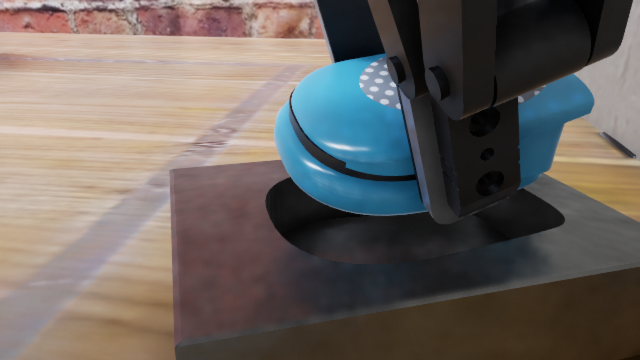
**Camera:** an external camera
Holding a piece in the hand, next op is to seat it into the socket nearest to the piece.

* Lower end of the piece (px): [402, 152]
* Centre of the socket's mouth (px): [404, 201]
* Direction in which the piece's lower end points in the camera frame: [-0.09, 0.82, 0.57]
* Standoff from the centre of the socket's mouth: 9.9 mm
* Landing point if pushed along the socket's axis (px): [400, 184]
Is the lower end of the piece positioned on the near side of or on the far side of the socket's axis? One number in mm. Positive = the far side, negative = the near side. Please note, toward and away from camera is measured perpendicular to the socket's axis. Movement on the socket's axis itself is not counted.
+13.0
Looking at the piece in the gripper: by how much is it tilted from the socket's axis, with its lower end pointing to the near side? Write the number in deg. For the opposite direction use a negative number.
-12
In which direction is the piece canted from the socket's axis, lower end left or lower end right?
Left
